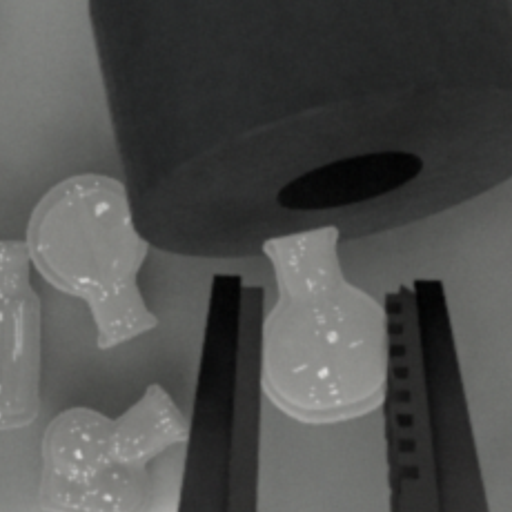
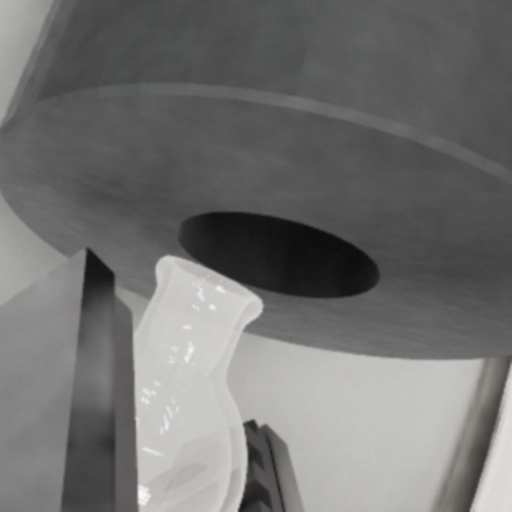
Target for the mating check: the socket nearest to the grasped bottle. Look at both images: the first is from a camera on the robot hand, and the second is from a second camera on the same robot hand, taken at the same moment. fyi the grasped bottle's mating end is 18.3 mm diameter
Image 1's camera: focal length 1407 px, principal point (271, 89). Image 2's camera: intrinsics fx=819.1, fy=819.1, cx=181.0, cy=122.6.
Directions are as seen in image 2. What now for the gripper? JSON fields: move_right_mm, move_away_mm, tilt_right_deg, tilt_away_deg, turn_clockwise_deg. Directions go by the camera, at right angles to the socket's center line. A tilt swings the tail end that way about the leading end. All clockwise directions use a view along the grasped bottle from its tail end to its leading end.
{"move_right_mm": 5.2, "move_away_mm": 6.8, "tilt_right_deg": 10, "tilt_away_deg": -11, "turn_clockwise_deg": 0}

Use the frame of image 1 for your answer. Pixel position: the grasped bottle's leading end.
(298, 233)

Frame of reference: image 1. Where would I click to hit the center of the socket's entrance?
(350, 182)

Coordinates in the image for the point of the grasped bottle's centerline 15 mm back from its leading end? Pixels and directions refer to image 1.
(325, 347)

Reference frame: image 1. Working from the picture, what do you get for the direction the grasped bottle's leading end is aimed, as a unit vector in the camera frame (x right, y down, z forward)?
[-0.23, -0.97, 0.12]

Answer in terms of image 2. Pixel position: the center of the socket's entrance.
(275, 258)

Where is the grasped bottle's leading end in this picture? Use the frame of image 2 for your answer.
(213, 277)

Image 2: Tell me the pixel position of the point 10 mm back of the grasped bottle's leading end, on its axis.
(165, 385)

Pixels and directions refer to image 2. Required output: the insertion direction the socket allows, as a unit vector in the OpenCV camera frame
[0.25, -0.85, 0.47]

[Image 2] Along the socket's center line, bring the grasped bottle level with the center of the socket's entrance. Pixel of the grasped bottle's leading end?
(227, 219)

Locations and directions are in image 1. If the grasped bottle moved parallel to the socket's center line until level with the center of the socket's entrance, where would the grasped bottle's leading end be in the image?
(288, 193)

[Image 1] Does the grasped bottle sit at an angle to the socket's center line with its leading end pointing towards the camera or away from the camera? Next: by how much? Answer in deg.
15° towards
